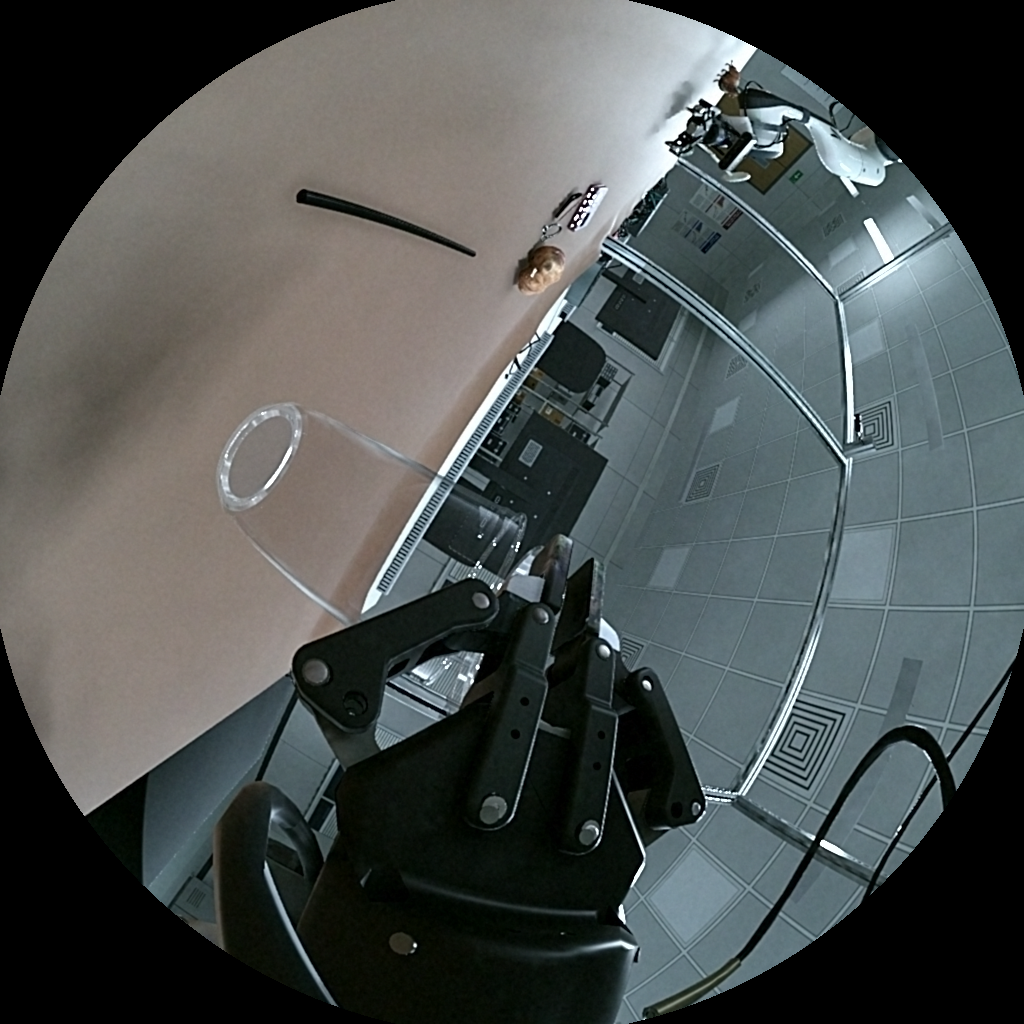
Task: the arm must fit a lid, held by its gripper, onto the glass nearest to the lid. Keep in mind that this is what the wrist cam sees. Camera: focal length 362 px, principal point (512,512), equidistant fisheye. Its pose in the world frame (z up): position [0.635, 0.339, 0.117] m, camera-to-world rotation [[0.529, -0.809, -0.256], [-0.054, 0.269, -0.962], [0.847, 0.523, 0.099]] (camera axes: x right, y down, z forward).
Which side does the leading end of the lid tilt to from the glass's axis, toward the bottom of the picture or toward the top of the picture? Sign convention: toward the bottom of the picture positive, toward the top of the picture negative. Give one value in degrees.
2

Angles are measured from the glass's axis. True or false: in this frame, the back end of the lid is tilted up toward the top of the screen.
True

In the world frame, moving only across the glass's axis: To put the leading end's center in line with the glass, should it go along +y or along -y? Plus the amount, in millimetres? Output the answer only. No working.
4.5 mm -y

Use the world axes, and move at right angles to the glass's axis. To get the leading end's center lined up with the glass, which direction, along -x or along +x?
+x

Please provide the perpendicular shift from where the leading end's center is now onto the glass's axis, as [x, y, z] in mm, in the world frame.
[9.2, -4.5, 0.0]

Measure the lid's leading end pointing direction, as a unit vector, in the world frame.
[-0.03, 0.00, -1.00]

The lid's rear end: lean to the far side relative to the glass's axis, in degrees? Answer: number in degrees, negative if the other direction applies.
-1

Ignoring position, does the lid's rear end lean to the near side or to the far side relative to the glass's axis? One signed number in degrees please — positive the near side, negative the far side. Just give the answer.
1

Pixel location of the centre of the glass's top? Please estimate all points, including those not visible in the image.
(473,599)

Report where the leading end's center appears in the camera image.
(491,632)

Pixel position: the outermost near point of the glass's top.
(491,604)

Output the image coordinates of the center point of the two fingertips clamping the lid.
(567,560)

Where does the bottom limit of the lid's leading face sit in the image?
(445,717)

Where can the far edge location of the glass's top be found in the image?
(463,596)

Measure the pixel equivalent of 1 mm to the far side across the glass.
0.3

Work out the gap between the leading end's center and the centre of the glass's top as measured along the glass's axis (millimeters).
16.4

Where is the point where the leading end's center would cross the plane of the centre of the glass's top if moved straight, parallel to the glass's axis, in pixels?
(463,616)
